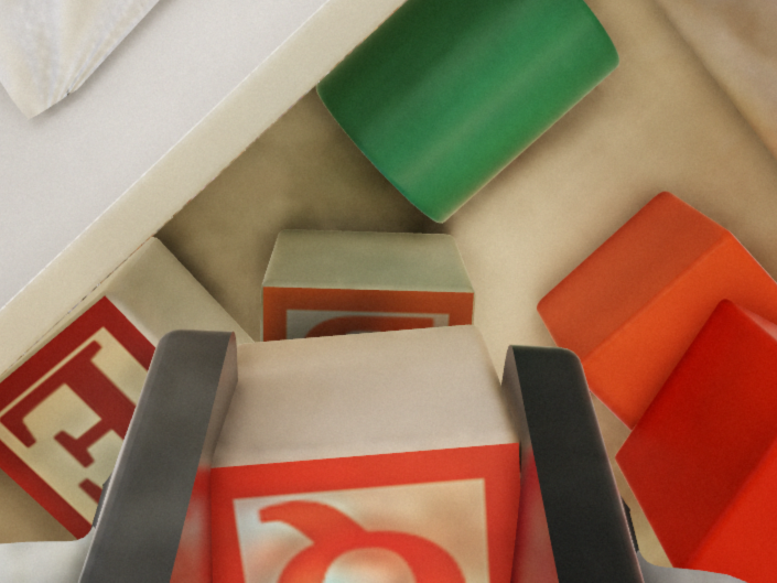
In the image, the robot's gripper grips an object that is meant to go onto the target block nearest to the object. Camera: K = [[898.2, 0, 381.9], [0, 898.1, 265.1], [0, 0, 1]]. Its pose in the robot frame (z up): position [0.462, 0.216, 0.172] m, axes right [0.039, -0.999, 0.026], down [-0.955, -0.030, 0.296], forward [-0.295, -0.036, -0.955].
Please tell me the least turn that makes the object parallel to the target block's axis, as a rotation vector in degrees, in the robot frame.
[0, 0, 0]
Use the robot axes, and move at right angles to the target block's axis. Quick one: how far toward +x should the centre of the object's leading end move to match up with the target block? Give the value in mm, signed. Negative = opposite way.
0
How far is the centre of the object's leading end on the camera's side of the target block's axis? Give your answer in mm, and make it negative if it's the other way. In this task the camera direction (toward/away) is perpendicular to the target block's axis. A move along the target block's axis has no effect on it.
0
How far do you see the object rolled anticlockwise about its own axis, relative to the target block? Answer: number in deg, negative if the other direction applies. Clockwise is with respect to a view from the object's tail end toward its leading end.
7
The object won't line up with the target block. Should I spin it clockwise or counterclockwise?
Spin it 7° clockwise.
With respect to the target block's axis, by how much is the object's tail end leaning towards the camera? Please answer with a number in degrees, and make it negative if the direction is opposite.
0
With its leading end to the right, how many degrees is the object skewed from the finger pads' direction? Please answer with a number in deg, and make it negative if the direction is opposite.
-1
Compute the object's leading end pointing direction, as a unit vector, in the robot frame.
[0.00, 0.00, -1.00]
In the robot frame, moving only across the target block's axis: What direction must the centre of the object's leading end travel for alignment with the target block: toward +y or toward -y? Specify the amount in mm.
0 mm
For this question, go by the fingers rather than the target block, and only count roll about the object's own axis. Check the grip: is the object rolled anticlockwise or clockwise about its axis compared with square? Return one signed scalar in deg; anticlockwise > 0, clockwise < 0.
7
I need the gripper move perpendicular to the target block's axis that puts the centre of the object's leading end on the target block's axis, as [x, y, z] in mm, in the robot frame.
[0.3, 0.1, 0.0]
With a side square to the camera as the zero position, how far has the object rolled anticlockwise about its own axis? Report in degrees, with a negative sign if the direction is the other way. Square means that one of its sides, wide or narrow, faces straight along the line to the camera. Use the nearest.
4
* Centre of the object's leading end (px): x=366, y=444
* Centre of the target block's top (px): x=365, y=386
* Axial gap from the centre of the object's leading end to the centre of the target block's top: 16 mm
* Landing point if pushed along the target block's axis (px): x=365, y=388
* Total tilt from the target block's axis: 0°
